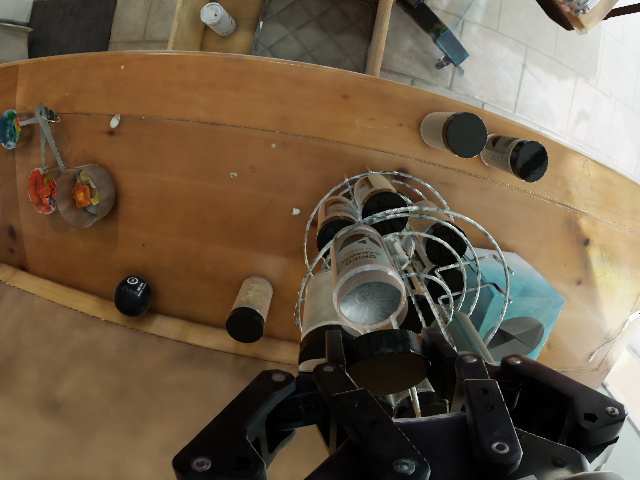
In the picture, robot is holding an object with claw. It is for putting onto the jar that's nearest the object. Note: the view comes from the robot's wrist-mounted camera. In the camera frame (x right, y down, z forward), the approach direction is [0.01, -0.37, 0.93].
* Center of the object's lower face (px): [382, 355]
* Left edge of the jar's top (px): [338, 319]
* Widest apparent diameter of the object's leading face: 89 px
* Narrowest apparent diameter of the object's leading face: 46 px
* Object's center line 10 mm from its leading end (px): [385, 372]
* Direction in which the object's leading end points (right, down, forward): [-0.01, -0.61, 0.79]
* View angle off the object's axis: 59 deg
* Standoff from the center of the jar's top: 29 mm
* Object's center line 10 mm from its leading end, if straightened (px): [386, 368]
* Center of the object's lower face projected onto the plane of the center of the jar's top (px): [375, 321]
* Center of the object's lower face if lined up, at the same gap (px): [380, 344]
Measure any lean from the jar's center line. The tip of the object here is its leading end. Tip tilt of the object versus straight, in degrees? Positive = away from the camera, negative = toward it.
-16°
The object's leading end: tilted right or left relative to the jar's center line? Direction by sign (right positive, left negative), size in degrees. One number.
+3
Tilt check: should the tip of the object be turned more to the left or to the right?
left
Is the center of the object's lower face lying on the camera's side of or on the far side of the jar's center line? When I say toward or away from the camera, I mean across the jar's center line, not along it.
Far side
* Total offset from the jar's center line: 7 mm
